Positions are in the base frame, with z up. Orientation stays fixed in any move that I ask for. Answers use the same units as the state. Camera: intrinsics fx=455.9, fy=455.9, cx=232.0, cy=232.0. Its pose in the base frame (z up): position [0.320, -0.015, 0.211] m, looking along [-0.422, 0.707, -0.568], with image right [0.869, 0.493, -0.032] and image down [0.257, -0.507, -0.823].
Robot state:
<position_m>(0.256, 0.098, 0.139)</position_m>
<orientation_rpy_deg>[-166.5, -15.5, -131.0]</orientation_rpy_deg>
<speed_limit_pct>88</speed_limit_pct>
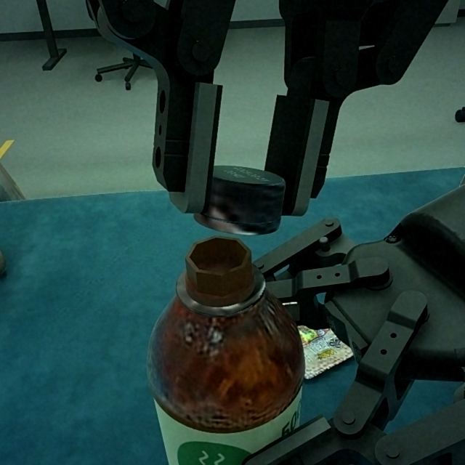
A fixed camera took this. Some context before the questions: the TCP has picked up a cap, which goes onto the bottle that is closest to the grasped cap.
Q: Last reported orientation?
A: [-166.5, -15.5, -131.0]
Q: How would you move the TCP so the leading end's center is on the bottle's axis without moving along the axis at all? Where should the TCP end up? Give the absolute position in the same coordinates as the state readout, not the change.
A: (0.249, 0.096, 0.139)
